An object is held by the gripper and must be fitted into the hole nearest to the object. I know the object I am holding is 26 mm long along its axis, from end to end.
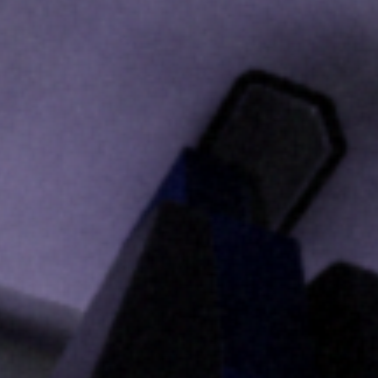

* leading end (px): (185, 213)
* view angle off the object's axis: 45.6°
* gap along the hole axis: 0.1 cm
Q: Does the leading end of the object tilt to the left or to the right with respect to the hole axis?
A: right
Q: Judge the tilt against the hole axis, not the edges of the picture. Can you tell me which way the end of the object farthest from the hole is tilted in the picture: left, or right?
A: Left
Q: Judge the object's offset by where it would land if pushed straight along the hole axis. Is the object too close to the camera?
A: No.
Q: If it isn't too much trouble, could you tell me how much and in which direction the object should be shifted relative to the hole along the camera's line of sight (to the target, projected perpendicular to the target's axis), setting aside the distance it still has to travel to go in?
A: 3 mm toward the camera
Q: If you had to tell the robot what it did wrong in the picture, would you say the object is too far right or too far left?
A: I'd say it's too far left.
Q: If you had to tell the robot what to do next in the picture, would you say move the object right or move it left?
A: I'd say move it right.
